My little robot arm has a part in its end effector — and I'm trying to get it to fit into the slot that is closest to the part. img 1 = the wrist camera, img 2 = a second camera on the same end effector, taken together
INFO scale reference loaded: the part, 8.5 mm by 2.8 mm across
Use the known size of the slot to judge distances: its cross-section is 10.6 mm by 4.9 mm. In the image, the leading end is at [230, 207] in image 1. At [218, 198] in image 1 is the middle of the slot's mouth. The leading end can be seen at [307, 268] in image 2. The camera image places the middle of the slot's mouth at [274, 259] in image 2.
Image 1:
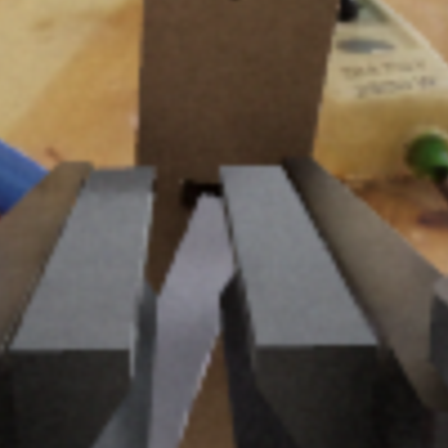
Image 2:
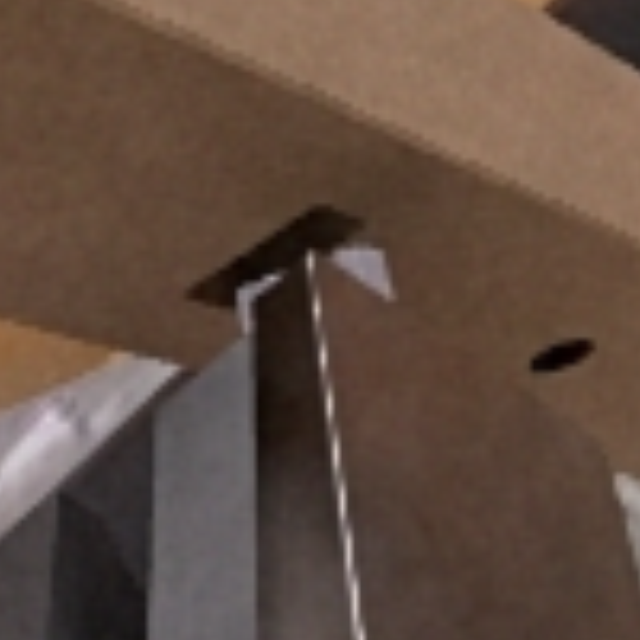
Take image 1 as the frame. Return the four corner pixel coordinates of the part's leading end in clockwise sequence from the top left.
[201, 193], [261, 207], [259, 221], [200, 206]
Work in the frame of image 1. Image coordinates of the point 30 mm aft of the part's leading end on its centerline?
[163, 381]
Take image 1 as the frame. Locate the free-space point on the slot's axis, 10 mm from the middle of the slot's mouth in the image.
[214, 243]
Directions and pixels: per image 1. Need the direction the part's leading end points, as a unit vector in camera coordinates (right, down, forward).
[0.29, -0.80, 0.52]
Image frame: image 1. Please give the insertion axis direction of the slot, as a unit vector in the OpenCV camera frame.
[0.07, -0.74, 0.67]
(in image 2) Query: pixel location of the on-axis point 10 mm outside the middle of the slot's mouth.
[323, 418]
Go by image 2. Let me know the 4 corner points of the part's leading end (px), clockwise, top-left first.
[233, 289], [355, 244], [383, 247], [262, 290]
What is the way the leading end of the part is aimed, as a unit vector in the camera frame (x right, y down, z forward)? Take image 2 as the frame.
[-0.20, -0.95, 0.25]
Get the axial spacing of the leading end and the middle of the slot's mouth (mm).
1.5 mm
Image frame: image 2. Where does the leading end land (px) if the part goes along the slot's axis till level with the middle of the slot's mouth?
[300, 245]
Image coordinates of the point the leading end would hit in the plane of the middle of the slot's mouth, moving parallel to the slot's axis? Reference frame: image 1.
[231, 200]
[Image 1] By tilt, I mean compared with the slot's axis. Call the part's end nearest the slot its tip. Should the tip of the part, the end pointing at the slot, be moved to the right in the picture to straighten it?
No
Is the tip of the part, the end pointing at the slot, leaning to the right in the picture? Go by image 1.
Yes
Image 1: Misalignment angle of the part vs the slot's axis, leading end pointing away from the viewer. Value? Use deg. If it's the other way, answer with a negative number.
-10
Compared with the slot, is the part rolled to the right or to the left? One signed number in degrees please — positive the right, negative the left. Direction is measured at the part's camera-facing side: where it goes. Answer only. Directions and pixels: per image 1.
-1
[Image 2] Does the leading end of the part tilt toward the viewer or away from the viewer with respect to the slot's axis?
toward
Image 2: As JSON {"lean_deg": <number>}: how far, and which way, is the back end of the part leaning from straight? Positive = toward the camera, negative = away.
{"lean_deg": -15}
